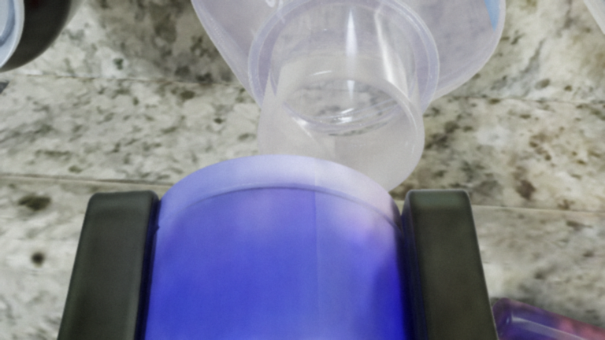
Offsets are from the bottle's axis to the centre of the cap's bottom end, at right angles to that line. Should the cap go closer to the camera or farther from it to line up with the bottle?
Farther
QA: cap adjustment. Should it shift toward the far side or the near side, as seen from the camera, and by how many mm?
Far side, 1.2 mm
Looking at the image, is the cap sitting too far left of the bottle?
Yes
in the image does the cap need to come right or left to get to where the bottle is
right
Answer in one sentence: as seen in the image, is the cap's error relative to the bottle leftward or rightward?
Its error is leftward.
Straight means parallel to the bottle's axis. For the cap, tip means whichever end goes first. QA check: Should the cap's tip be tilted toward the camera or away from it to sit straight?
The tip should be tilted 11.3° away from the camera.
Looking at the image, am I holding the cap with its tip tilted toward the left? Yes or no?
Yes
